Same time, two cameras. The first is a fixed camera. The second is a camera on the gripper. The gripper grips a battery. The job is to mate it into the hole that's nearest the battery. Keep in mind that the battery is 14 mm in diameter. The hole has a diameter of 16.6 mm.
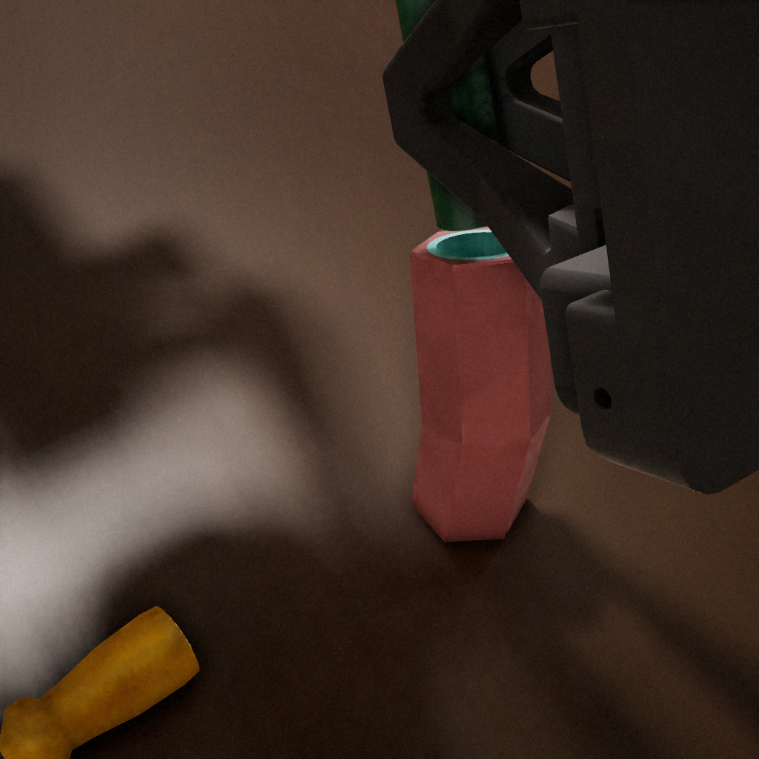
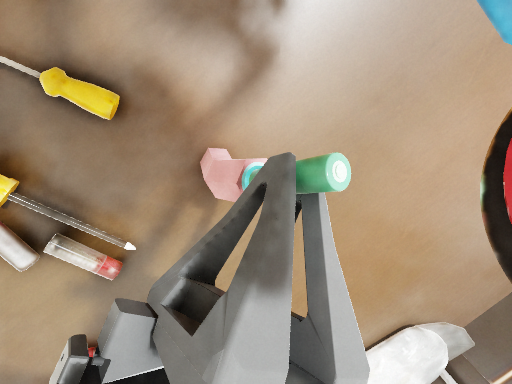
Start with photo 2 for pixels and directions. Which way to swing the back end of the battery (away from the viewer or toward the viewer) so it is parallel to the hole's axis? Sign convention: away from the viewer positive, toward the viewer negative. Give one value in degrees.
+1
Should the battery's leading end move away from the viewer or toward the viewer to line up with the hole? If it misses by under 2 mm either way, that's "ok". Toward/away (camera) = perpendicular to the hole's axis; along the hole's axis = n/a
Away
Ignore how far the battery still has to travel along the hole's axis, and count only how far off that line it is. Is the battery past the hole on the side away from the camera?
No
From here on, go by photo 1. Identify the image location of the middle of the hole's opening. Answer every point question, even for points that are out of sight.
(479, 244)
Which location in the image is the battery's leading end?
(474, 222)
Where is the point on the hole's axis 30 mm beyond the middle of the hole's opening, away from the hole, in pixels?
(471, 85)
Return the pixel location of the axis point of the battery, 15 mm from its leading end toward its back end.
(460, 143)
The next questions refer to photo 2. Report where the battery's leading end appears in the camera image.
(259, 182)
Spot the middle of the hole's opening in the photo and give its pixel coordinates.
(257, 181)
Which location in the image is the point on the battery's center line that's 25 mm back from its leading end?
(293, 177)
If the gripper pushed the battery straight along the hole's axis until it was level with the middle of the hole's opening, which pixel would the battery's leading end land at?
(253, 182)
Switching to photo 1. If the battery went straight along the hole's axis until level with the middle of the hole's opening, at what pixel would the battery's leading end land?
(475, 248)
